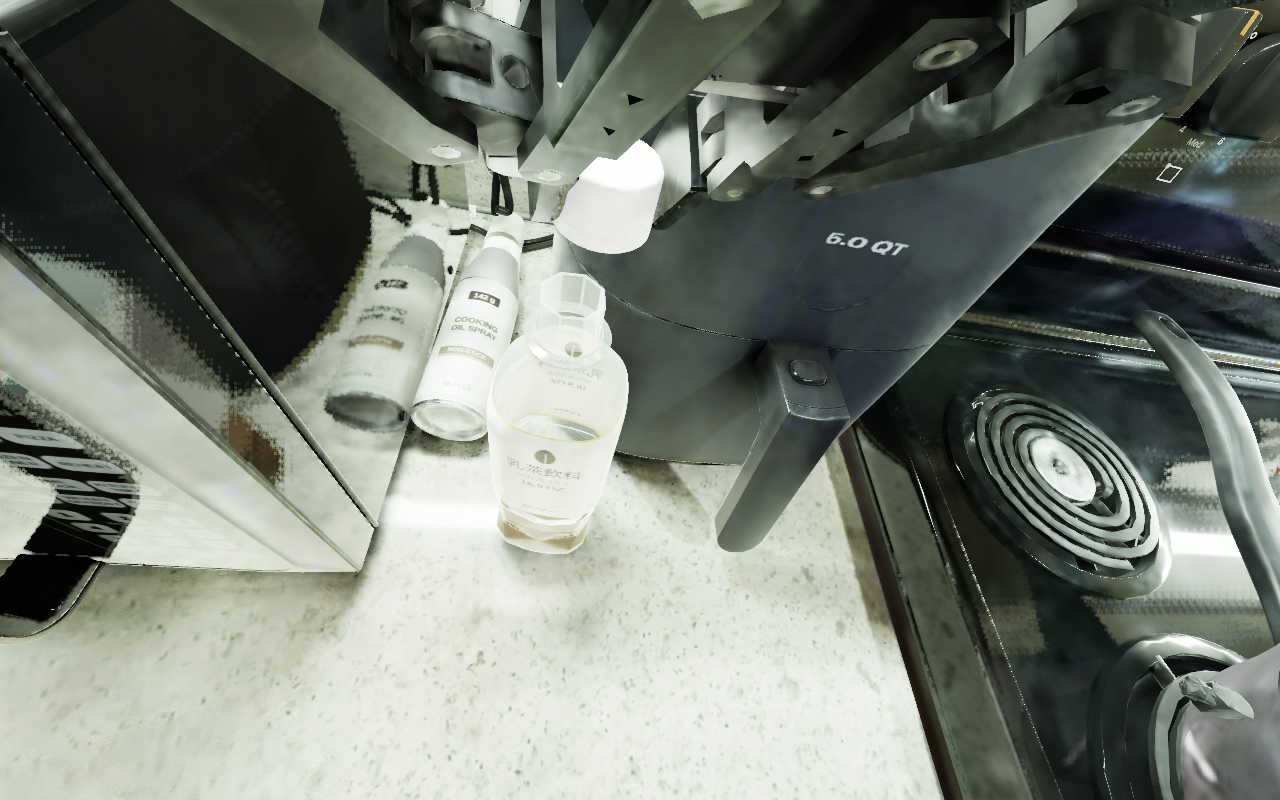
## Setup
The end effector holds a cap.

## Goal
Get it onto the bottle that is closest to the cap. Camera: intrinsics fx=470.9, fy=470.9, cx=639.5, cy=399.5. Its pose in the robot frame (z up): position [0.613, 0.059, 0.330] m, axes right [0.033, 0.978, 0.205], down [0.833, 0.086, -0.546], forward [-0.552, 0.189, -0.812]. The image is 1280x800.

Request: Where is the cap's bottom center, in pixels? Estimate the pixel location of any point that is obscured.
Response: (601, 220)
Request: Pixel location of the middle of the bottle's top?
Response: (573, 295)
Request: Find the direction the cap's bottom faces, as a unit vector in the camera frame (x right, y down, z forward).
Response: [-0.23, 0.54, 0.81]
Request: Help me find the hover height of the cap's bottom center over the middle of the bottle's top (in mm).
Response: 31 mm
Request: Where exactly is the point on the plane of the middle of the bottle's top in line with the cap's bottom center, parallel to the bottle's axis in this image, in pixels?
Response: (589, 296)
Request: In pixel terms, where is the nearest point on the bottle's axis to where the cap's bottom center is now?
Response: (582, 218)
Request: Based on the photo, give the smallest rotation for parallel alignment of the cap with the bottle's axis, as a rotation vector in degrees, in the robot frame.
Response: [1, 0, 0]
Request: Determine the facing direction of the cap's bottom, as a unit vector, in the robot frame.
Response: [0.00, -0.02, -1.00]
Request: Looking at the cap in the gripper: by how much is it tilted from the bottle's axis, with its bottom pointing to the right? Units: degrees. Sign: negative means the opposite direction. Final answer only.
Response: -1
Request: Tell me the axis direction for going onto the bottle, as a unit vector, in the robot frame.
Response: [0.00, 0.00, -1.00]
